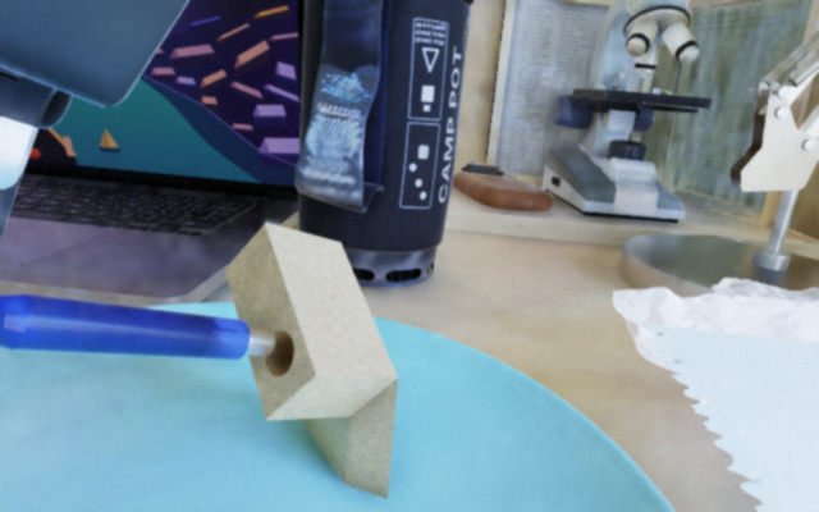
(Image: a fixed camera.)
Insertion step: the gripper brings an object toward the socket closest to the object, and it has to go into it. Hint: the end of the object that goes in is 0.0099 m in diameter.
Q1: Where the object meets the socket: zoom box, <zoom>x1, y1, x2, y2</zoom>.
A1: <zoom>110, 250, 310, 450</zoom>
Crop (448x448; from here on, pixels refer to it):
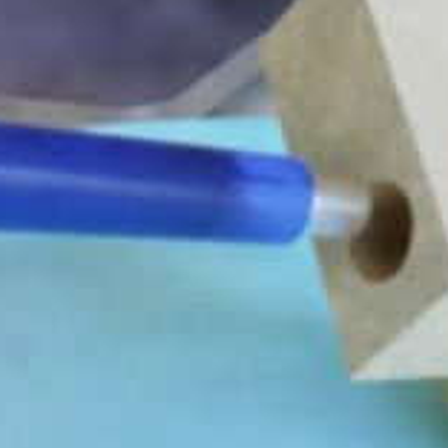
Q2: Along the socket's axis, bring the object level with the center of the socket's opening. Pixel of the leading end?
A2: [372, 208]
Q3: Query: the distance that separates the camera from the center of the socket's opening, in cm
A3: 14.7 cm
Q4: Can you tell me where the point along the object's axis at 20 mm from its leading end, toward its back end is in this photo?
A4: [194, 195]
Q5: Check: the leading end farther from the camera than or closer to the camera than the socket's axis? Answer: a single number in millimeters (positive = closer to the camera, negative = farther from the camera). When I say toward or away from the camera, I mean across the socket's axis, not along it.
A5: -2
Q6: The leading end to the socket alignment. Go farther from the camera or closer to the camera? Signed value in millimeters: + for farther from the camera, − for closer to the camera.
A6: -2
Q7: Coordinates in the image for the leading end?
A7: [357, 207]
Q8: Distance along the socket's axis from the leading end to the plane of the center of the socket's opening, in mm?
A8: 2 mm
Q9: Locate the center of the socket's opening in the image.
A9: [379, 231]
